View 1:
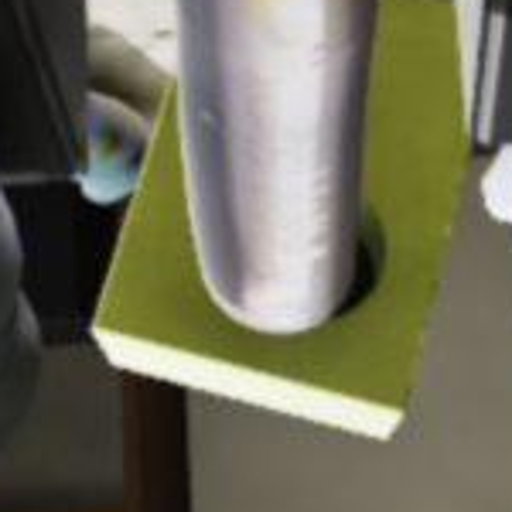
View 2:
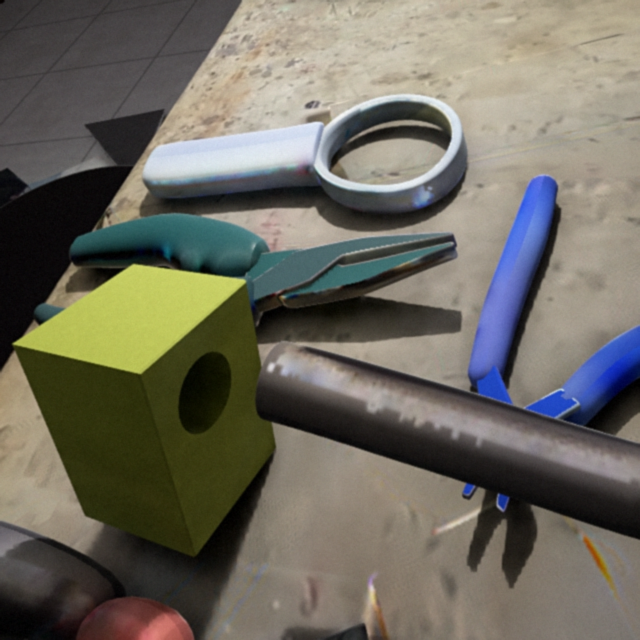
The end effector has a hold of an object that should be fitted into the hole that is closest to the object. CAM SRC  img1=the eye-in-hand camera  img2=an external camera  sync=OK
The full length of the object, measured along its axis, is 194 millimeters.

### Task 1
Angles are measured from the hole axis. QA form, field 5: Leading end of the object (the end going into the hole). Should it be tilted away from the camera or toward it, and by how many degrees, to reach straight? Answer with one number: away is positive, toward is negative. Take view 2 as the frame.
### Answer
8.7°
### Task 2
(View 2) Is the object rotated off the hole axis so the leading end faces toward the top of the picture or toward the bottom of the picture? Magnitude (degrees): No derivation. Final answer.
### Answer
3.6 degrees up
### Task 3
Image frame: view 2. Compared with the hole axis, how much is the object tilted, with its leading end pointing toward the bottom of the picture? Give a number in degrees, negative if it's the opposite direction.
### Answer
-3.6
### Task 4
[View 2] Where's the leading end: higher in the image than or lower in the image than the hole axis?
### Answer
Higher
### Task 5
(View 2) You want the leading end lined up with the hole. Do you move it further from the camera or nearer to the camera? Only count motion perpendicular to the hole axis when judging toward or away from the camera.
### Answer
Further
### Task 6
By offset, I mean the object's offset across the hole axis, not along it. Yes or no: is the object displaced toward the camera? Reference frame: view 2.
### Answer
Yes
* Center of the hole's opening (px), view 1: [308, 243]
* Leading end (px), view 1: [279, 262]
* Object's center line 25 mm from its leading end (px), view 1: [275, 184]
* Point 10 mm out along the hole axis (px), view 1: [309, 228]
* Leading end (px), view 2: [272, 379]
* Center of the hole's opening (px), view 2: [206, 393]
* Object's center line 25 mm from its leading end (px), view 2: [381, 411]
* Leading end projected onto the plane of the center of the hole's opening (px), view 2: [206, 365]
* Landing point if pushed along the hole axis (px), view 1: [277, 286]
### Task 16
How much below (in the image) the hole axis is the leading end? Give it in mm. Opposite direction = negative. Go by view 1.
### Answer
+6
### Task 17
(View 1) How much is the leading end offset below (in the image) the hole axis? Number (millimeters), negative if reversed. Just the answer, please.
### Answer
+6
